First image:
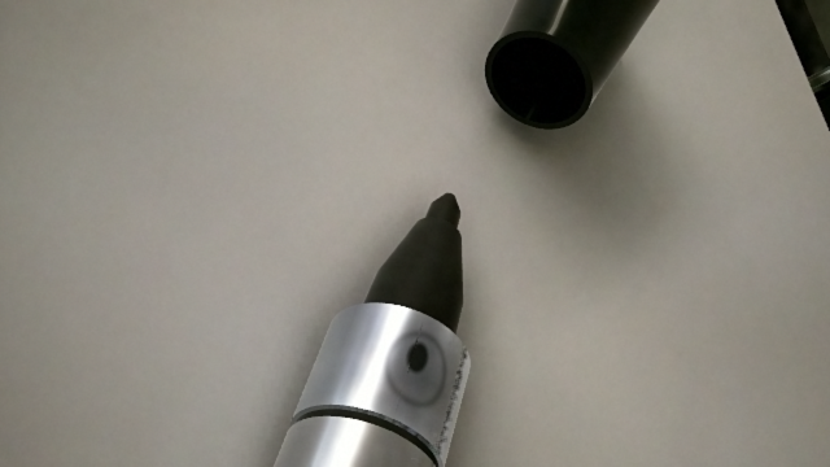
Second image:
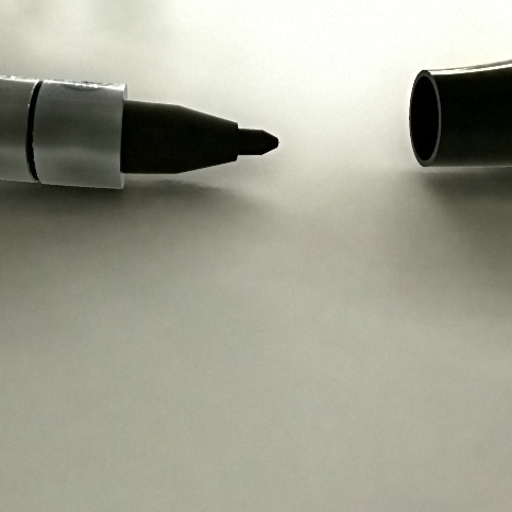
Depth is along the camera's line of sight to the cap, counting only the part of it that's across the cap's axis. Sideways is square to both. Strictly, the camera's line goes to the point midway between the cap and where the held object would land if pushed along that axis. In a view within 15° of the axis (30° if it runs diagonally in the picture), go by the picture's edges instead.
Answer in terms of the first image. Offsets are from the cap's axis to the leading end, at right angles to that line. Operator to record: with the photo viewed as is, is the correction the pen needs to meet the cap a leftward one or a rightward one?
Rightward

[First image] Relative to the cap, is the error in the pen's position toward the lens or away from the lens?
Away from the lens

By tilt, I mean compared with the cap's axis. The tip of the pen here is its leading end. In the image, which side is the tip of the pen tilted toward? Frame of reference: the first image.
Left
